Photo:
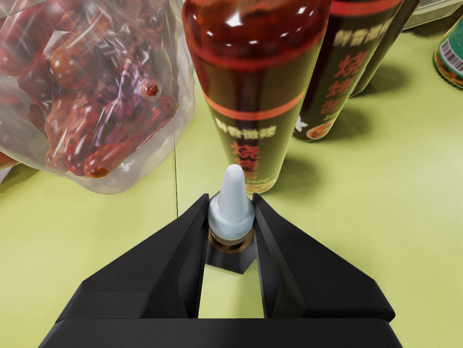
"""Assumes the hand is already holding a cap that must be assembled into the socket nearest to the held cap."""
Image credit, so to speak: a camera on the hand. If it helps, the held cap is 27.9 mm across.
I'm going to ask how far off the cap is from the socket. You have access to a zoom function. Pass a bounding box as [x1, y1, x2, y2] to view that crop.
[170, 140, 290, 260]
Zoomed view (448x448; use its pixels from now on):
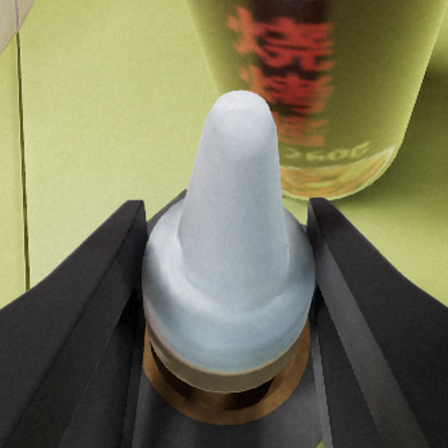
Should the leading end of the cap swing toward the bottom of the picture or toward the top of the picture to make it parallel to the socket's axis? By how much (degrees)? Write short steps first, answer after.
Leading end at [225, 311]
50 mm back along its center line: [240, 156]
If it were straight, that would be at [298, 194]
The difference has a component of 36.0 px toward the top of the picture
At about 7.81 px/mm, that's 36.0 / 7.81 = 4.6 mm
Its back end leans asin(4.6 / 50) = 5° that way, so its leading end points toward the bottom of the picture
=> 5 degrees up
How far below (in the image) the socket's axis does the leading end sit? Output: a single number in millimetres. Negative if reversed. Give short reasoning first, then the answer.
Leading end at [225, 311], socket at [224, 329]
Gap along the axis ≈ 10.7 mm
Pushed straight in, it lands at [215, 327]
Its miss has a component of 1.8 px toward the top of the picture
Scale that way ≈ 5.35 px/mm
Offset = 1.8 / 5.35 = 0.3 mm
=> -0.3
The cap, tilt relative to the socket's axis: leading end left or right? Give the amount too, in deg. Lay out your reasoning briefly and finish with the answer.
Leading end at [225, 311]
50 mm back along its center line: [240, 156]
If it were straight, that would be at [298, 194]
The difference has a component of 56.1 px left
At about 8.48 px/mm, that's 56.1 / 8.48 = 6.6 mm
Its back end leans asin(6.6 / 50) = 8° that way, so its leading end points right
=> 8 degrees right
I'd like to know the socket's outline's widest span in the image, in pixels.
156
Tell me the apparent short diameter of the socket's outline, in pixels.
148
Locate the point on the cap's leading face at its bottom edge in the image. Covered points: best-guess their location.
[225, 394]
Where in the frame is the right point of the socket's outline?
[298, 332]
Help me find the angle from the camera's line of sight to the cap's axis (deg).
21
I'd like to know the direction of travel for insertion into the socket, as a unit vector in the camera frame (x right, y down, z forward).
[-0.17, 0.50, 0.85]
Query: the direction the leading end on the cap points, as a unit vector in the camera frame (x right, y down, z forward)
[-0.04, 0.58, 0.81]
